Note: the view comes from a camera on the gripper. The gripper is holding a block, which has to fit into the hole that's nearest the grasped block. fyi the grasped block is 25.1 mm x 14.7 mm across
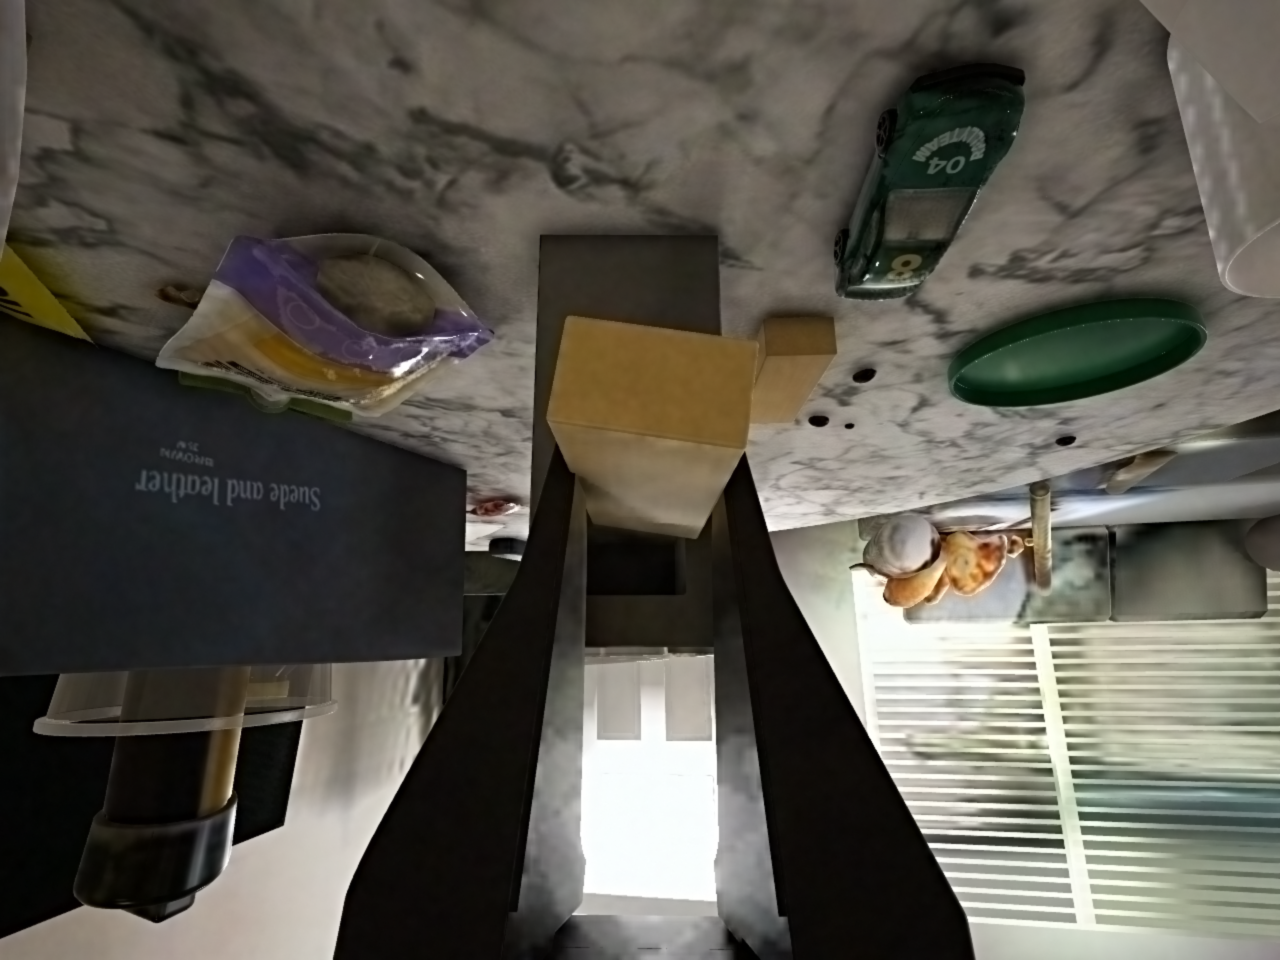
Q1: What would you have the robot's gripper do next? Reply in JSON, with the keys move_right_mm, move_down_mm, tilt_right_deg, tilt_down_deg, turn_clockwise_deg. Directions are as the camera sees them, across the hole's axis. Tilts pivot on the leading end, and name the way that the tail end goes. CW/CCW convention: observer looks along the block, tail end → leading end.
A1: {"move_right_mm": -4.9, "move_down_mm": 12.4, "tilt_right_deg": 1, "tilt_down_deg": 0, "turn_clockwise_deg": -9}

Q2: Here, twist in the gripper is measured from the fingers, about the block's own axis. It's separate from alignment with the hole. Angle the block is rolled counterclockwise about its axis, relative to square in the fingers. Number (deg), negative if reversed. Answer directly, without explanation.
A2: -8
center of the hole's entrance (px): (628, 558)
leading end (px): (649, 501)
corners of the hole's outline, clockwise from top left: (572, 523), (684, 522), (686, 594), (570, 595)
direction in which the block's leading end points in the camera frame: [0.01, 0.24, 0.97]
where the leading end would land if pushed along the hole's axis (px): (648, 509)
